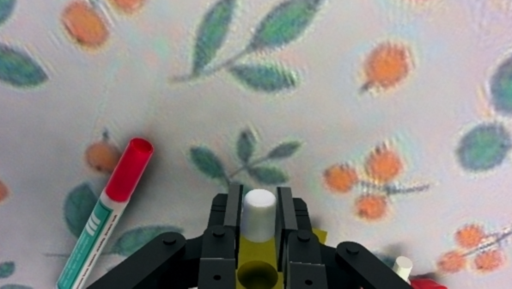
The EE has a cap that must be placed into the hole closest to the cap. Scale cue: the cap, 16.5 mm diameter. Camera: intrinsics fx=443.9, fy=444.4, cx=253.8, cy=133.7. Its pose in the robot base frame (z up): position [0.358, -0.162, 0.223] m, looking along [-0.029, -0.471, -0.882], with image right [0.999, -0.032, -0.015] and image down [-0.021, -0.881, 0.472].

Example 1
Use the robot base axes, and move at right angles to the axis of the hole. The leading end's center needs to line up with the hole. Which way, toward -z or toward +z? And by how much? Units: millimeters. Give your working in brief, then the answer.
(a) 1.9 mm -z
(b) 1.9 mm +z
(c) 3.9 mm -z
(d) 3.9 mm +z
Move to the right ≈ 2.1 mm, along [0.99, -0.10, 0.06]
Move away from the viewer ≈ 4.0 mm, along [0.06, -0.01, -1.00]
z: 2.1 × 0.06 + 4.0 × -1.0 = -3.9 mm
=> c
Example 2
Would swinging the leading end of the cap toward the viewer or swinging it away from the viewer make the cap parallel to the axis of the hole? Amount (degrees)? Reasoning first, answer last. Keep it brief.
If it were straight, the cap would be seen about 50° from end-on
It's seen about 48° from end-on
Its rear end leans 50 - 48 = 2° toward the viewer, so its leading end points away from the viewer
=> 2 degrees toward
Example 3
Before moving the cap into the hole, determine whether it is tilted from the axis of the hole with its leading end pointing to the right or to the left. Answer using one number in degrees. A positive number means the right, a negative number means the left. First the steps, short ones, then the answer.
Leading end at [257, 230]
20 mm back along its center line: [260, 197]
If it were straight, that would be at [261, 196]
The difference has a component of 0.7 px to the left
At about 2.2 px/mm, that's 0.7 / 2.2 = 0.3 mm
Its rear end leans asin(0.3 / 20) = 1° that way, so its leading end points to the right
=> 1
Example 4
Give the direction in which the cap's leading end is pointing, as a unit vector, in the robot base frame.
[-0.09, -1.00, -0.03]
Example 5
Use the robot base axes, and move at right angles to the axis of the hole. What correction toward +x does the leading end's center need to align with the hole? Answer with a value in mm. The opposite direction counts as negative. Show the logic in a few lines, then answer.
Move to the right ≈ 2.1 mm, along [0.99, -0.10, 0.06]
Move away from the viewer ≈ 4.0 mm, along [0.06, -0.01, -1.00]
x: 2.1 × 0.99 + 4.0 × 0.06 = 2.3 mm
=> 2.3
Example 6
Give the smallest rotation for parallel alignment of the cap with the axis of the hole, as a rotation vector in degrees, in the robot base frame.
[-2, 0, -1]
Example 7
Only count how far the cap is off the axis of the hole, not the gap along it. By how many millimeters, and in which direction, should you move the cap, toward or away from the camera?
4.0 mm away from the camera
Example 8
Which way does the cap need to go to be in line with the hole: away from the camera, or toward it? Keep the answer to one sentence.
It needs to go away from the camera.
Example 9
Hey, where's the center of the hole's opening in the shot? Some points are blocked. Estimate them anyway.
[257, 275]
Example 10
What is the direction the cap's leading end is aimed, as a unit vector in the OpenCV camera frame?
[-0.05, 0.87, 0.50]
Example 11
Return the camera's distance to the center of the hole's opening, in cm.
24.2 cm
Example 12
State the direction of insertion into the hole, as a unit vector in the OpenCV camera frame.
[-0.07, 0.88, 0.47]
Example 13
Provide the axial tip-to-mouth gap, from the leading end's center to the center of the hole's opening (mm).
33.2
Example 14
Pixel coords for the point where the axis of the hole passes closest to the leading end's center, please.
[262, 225]
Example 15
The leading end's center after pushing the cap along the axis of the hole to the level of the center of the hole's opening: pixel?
[253, 280]
